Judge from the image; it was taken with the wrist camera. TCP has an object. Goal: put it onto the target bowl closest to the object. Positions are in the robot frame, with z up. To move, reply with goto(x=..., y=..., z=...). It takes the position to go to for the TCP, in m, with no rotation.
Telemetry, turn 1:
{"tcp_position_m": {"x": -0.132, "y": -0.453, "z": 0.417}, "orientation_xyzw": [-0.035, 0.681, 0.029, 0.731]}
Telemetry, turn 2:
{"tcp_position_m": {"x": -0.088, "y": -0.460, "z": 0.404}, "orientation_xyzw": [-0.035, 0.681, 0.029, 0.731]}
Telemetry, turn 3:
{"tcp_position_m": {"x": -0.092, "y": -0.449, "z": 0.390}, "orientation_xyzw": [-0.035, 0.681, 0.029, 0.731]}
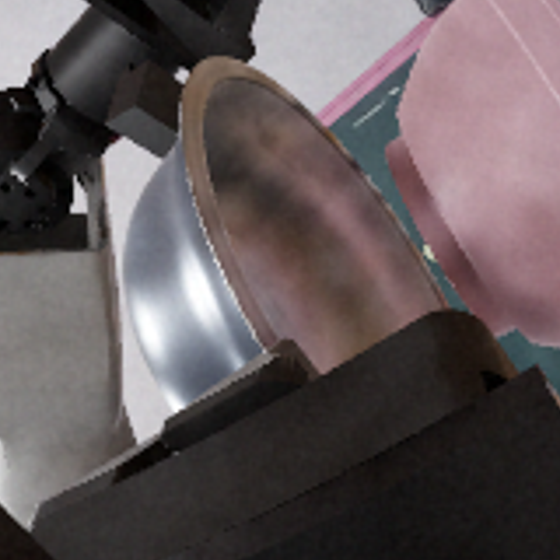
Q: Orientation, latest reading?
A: [-0.035, 0.681, 0.029, 0.731]
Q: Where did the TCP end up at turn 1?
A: {"x": -0.132, "y": -0.453, "z": 0.417}
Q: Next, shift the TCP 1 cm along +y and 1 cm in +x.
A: goto(x=-0.082, y=-0.439, z=0.390)
